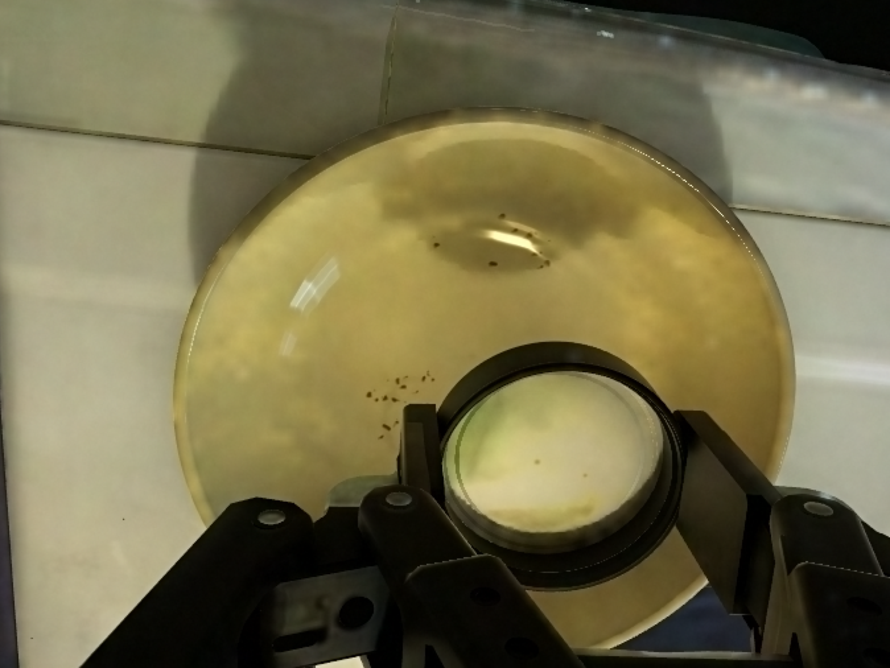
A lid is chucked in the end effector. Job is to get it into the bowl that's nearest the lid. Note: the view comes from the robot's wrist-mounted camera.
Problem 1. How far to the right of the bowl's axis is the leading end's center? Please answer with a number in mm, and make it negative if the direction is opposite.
11
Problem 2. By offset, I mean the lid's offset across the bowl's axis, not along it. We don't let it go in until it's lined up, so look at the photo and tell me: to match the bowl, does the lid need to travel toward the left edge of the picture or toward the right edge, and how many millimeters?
Toward the left edge, 11 mm
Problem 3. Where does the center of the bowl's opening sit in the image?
(483, 422)
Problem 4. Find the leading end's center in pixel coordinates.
(547, 451)
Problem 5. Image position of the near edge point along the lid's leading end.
(513, 345)
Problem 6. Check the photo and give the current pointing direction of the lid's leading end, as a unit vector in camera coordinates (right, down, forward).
[0.01, -0.31, 0.95]
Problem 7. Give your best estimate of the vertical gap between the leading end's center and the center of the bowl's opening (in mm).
20
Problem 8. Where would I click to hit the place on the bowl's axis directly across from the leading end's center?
(494, 465)
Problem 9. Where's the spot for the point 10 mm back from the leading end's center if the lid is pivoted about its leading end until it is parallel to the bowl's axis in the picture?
(557, 475)
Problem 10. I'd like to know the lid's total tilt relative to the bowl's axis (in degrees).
2
